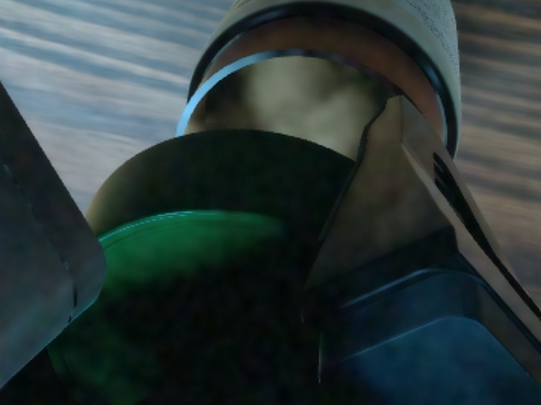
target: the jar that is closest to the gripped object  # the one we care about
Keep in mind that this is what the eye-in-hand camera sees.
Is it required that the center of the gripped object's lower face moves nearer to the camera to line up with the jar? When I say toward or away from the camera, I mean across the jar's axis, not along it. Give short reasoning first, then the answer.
Leading end at (254, 275), jar at (305, 174)
Gap along the axis ≈ 28.1 mm
Pushed straight on, it lands at (282, 192)
Its miss has a component of 24.8 px further from the camera
Scale that way ≈ 3.84 px/mm
Offset = 24.8 / 3.84 = 6.5 mm
=> yes
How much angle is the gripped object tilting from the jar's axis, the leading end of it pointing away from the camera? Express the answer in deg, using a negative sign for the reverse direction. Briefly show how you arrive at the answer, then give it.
If it were straight, the gripped object would be seen about 41° from end-on
It's seen about 45° from end-on
Its tail end leans 45 - 41 = 4° further from the camera, so its leading end points nearer to the camera
=> -4
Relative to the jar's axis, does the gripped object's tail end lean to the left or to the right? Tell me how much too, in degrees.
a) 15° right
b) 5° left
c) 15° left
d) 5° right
d
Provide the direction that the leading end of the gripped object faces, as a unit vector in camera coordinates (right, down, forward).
[0.11, -0.48, 0.87]
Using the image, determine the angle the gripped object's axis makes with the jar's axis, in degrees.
7°
